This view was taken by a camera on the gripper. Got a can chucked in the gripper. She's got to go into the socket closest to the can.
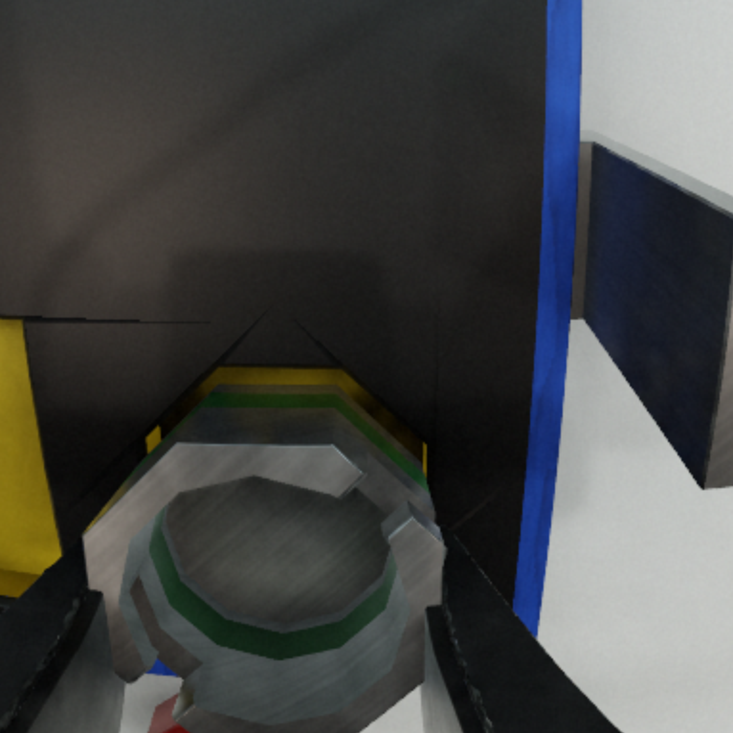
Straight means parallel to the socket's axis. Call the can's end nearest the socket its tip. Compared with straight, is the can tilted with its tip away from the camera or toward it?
It's tilted with its tip away from the camera.
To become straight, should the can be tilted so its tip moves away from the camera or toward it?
It should be tilted so its tip moves toward the camera.
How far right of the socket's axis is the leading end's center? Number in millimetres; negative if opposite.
0.3
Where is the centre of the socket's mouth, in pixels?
(283, 498)
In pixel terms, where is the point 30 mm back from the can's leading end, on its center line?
(261, 610)
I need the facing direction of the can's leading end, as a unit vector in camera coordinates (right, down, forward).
[-0.03, 0.02, 1.00]
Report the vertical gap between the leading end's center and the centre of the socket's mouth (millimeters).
5.0 mm
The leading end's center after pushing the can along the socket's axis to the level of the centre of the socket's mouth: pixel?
(285, 499)
